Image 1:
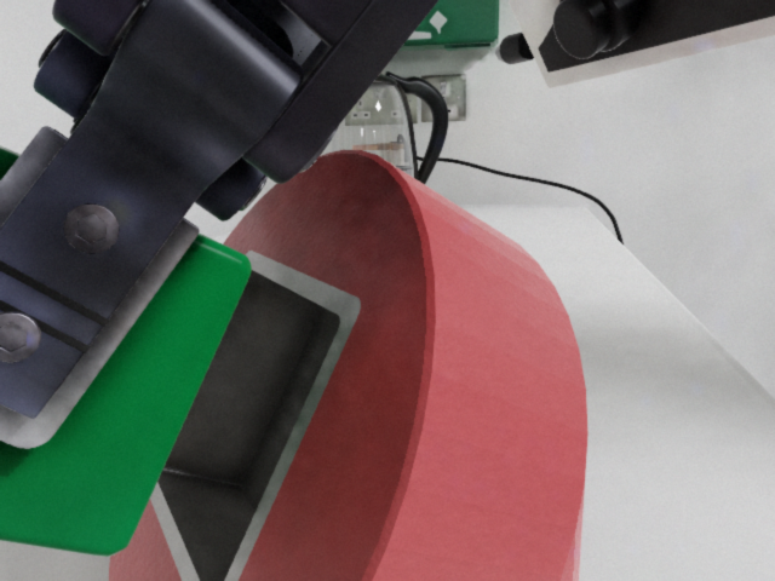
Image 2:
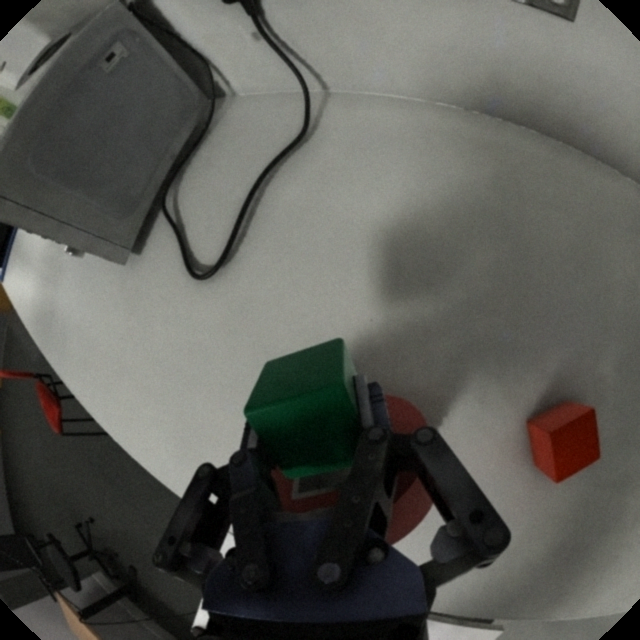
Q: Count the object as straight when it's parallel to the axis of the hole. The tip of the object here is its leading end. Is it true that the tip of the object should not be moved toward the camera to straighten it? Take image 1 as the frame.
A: Yes

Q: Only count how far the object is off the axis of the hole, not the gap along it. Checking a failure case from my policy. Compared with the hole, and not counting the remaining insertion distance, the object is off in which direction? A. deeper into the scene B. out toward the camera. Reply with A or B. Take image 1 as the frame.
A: A

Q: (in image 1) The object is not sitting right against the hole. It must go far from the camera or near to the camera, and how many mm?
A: Near to the camera, by 1 mm.

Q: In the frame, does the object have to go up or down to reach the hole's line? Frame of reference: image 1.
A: It has to go down in the frame.

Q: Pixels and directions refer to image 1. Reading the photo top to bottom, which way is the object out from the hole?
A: Toward the top
